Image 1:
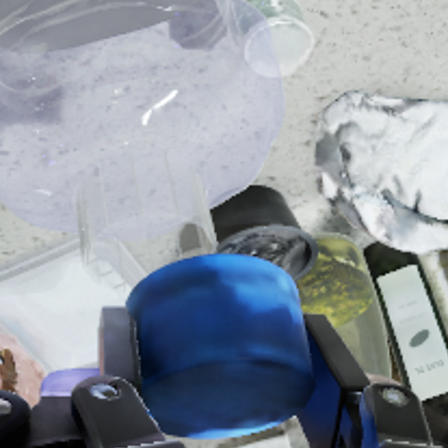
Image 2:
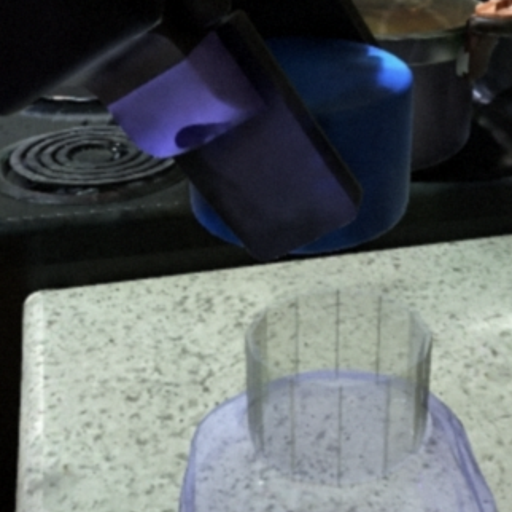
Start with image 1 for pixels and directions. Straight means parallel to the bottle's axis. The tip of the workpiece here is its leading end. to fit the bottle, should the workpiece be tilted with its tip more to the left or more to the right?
left
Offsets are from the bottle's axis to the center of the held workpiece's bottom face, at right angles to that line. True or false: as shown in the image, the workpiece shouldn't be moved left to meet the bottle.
False
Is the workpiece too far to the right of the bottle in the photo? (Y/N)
Y
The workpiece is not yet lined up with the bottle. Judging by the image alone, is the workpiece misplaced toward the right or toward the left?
Toward the right
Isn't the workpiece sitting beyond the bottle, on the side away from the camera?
No
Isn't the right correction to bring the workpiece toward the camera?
No
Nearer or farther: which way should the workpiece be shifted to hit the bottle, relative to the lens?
Farther
